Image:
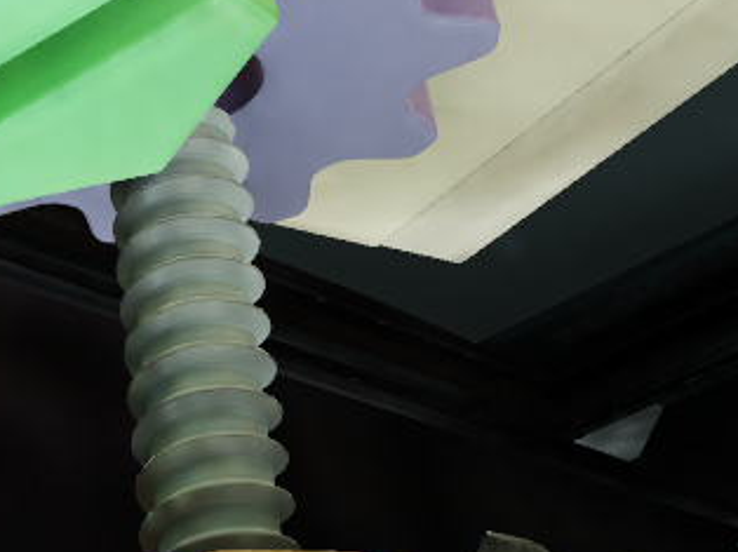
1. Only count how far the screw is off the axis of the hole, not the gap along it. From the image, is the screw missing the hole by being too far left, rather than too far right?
Yes
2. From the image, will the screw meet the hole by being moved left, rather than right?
No
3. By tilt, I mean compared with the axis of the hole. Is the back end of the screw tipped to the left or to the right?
left
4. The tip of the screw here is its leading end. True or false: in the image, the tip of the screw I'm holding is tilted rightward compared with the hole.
True
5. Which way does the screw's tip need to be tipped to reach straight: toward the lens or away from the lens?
Toward the lens, by 5°.
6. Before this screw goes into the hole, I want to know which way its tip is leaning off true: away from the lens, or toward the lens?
Away from the lens
